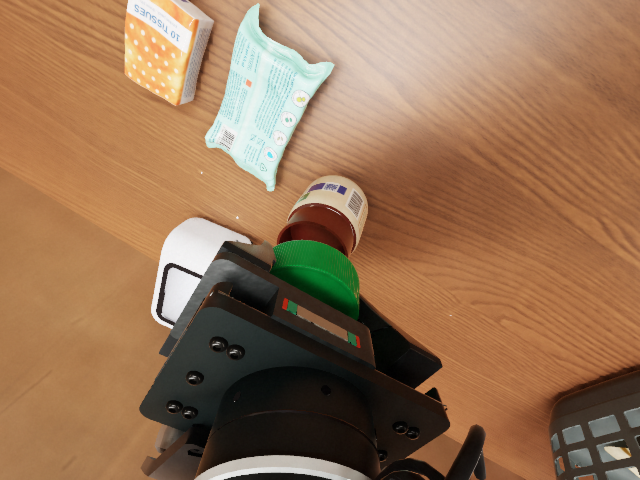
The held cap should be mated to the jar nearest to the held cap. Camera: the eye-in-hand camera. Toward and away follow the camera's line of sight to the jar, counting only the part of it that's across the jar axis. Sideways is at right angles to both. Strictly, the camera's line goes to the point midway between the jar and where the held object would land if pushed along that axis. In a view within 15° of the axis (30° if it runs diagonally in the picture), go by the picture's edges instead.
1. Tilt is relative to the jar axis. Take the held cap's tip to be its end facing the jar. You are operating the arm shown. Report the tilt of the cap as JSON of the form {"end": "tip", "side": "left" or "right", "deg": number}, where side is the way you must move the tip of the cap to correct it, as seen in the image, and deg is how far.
{"end": "tip", "side": "right", "deg": 9}
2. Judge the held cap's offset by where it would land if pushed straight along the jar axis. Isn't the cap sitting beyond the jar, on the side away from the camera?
No
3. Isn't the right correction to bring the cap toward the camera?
No
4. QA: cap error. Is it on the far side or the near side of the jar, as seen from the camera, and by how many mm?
Near side, 11.2 mm
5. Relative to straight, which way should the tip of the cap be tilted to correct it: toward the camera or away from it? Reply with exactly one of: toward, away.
toward
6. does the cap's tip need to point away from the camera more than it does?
no
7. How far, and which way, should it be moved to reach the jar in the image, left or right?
6.4 mm left
